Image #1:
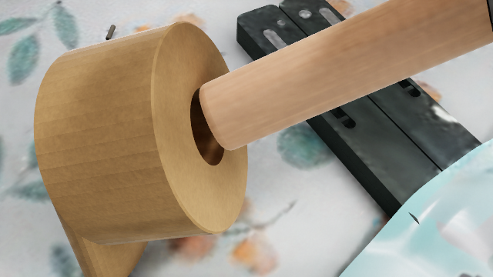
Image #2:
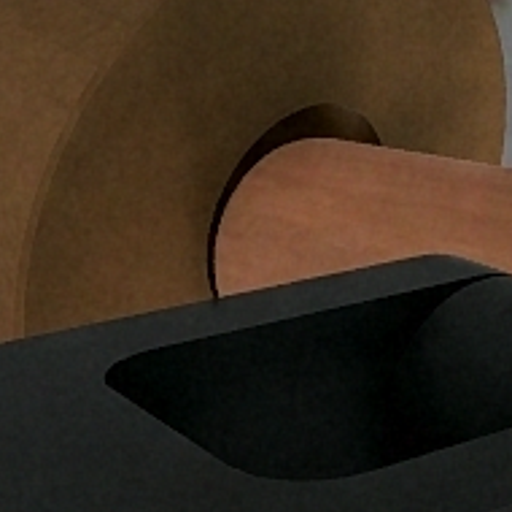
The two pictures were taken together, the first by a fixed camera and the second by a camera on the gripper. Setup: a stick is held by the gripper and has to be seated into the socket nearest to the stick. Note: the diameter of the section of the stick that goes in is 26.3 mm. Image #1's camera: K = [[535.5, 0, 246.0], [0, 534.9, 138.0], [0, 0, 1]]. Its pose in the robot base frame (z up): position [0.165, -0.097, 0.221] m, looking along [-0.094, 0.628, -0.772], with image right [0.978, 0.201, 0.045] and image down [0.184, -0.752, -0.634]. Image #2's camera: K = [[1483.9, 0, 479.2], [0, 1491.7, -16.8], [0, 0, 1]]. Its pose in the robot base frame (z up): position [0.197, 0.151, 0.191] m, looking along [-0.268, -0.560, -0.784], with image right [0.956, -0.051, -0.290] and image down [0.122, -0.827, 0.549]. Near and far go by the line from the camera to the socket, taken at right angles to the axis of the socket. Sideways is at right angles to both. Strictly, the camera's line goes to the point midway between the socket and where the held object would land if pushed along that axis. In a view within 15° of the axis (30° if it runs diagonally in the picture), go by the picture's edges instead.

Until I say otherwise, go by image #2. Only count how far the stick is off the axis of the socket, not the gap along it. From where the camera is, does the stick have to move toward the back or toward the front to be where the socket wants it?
back

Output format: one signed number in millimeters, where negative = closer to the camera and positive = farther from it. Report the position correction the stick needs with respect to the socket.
1.6

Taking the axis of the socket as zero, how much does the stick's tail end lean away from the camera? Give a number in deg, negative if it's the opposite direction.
-15

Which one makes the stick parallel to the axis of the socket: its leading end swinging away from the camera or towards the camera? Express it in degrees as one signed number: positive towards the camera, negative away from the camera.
+15
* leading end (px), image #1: (212, 119)
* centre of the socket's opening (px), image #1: (208, 126)
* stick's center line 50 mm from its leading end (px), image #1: (342, 63)
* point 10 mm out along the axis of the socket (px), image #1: (233, 122)
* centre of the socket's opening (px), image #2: (301, 217)
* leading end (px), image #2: (299, 244)
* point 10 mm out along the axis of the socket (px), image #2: (358, 248)
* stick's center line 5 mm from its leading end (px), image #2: (323, 251)
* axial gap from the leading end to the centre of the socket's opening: 3.1 mm
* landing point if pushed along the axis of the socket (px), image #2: (282, 235)
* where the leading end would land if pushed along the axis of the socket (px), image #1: (204, 121)

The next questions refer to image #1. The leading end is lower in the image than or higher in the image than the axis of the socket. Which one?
higher

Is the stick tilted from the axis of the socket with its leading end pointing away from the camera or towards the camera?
towards
